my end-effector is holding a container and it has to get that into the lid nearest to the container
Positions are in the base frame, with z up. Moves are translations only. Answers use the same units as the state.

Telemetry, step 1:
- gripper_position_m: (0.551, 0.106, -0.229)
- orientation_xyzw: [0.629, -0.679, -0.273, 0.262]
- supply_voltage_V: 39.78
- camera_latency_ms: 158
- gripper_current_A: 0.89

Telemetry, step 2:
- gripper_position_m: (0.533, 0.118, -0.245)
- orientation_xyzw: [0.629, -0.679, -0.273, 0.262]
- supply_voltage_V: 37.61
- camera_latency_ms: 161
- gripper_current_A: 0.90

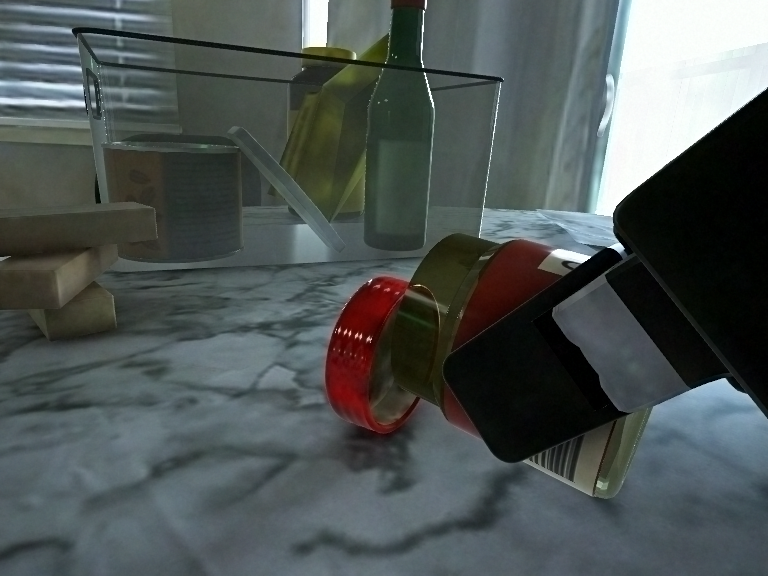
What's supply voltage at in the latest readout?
37.61 V
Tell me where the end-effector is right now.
(0.533, 0.118, -0.245)
